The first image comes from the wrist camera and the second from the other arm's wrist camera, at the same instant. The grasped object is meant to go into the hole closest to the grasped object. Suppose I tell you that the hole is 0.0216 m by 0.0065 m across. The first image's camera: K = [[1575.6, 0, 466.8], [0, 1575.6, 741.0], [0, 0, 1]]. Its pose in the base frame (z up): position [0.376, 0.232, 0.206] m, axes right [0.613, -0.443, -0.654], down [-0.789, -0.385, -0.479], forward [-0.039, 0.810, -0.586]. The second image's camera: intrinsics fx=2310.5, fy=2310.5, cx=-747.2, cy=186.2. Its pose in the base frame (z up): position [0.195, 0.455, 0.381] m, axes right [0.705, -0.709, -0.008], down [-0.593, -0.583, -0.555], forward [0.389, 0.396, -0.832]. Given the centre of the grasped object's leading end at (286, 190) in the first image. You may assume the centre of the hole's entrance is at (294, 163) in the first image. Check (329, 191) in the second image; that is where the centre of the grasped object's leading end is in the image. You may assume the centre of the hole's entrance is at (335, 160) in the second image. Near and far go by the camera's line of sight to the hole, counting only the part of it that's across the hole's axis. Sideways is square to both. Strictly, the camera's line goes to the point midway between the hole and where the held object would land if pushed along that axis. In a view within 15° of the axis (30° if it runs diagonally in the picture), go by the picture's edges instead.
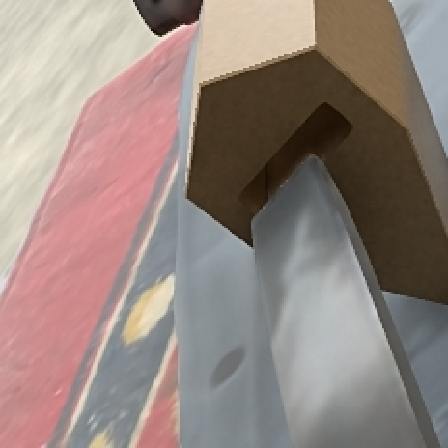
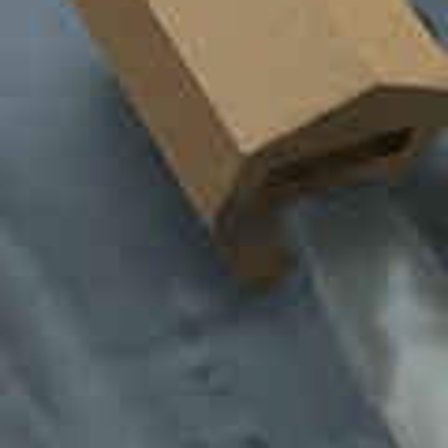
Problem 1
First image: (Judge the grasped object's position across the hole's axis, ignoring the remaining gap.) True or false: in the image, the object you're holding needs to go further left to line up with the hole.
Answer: False
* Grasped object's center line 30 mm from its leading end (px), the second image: (440, 395)
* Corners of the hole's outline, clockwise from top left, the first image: (323, 98), (356, 126), (267, 224), (234, 199)
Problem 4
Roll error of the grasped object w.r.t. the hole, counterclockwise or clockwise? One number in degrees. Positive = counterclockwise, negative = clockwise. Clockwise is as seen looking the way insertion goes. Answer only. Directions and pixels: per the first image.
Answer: -0.9
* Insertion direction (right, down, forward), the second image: [-0.27, -0.80, 0.54]
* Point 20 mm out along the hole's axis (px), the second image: (416, 282)
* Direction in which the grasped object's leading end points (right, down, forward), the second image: [-0.31, -0.88, 0.37]
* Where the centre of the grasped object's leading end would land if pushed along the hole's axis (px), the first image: (285, 179)
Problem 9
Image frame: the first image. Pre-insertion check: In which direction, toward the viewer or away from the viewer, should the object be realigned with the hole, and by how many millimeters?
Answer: Toward the viewer, 2.6 mm
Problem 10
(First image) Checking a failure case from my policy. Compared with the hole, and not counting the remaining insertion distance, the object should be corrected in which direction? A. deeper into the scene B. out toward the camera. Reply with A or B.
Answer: B
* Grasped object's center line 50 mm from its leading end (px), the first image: (347, 401)
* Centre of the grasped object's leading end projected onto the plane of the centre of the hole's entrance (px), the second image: (314, 168)
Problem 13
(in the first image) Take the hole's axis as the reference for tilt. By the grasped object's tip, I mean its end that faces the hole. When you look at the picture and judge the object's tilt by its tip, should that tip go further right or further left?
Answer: The tip should go further right.
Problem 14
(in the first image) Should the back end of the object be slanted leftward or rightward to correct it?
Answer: It should be slanted leftward.
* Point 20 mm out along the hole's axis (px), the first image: (295, 227)
